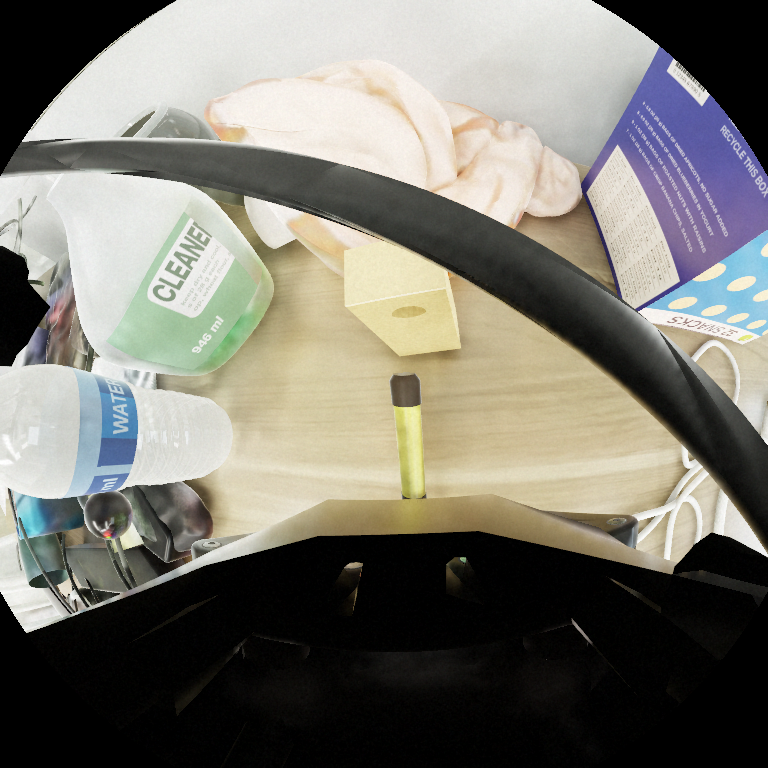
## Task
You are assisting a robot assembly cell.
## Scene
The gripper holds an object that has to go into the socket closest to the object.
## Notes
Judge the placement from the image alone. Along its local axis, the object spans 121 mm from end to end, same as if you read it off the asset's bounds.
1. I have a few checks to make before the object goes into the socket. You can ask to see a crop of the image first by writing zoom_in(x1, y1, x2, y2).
zoom_in(260, 260, 510, 510)
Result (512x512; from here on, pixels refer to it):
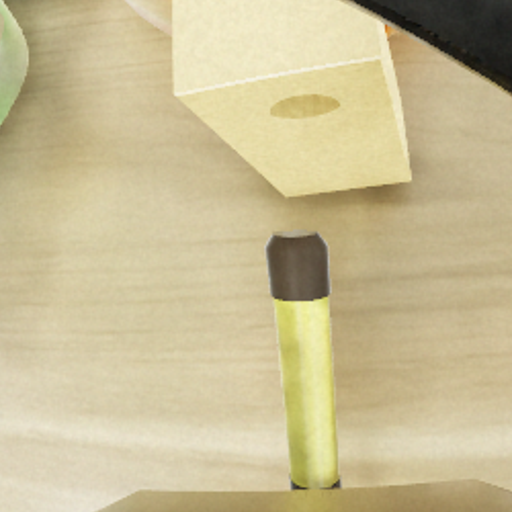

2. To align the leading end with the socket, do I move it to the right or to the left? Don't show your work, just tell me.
right

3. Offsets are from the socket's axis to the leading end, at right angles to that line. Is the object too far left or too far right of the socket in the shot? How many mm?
Left, 4 mm

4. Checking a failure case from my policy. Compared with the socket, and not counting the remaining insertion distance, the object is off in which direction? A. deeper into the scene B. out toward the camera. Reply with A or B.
A

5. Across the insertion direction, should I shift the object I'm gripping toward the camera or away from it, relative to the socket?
I should shift it toward the camera.

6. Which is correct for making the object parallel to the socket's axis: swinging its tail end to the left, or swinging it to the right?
right

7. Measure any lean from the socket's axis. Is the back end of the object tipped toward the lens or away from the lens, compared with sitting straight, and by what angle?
Away from the lens, 22°

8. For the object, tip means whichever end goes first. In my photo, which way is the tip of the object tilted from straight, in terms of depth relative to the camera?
Toward the camera

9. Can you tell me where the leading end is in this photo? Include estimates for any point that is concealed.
(294, 233)

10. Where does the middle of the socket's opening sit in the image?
(303, 107)

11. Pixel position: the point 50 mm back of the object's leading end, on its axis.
(301, 441)

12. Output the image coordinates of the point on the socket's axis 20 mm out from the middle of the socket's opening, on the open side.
(311, 194)

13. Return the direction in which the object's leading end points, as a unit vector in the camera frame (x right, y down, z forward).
[-0.05, -0.98, -0.21]

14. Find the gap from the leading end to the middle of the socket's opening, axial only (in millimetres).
28 mm

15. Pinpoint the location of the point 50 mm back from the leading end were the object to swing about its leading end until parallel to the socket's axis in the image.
(309, 470)

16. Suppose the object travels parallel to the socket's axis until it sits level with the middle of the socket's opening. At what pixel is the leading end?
(285, 113)

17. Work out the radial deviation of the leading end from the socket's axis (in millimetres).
5 mm
